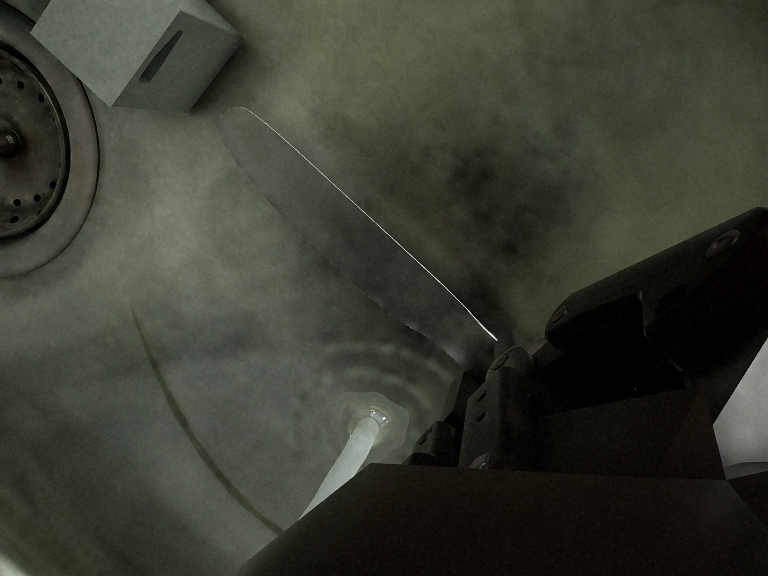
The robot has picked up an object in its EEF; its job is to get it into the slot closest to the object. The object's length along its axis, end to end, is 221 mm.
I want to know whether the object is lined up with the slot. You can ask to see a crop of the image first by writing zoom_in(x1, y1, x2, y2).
zoom_in(100, 0, 380, 280)
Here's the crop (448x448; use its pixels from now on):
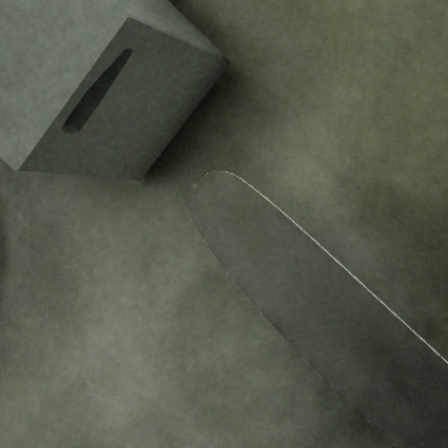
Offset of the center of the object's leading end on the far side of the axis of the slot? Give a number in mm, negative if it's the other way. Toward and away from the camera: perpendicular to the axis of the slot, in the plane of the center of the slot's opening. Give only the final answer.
-2.3
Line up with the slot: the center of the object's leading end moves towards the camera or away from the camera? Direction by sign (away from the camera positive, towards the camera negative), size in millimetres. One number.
2.3
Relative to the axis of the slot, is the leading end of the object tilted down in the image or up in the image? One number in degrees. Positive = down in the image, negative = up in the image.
0.8
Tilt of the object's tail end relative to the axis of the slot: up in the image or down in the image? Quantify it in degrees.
0.8° up
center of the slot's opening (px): (97, 91)
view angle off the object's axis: 71.4°
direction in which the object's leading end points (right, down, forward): [-0.74, -0.67, -0.06]
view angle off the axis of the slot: 65.9°
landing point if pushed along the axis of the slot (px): (92, 88)
